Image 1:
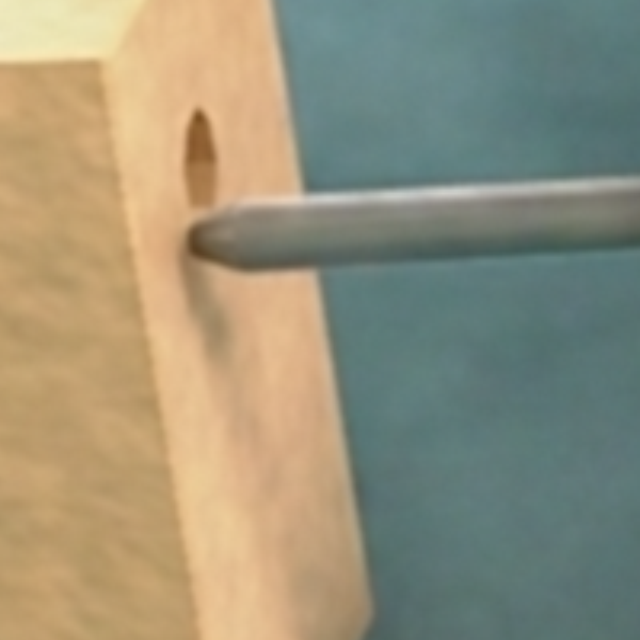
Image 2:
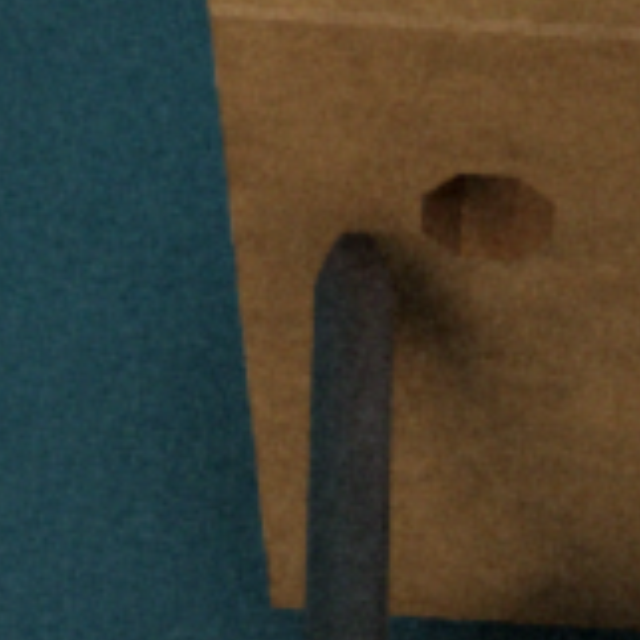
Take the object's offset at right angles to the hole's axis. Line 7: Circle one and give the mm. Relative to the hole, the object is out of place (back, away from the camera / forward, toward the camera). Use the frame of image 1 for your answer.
Forward, toward the camera, 6.6 mm
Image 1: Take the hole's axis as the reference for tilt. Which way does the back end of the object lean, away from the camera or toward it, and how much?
Away from the camera, 3 degrees.
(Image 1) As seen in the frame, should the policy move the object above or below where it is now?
Above
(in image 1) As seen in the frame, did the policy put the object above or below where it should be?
Below
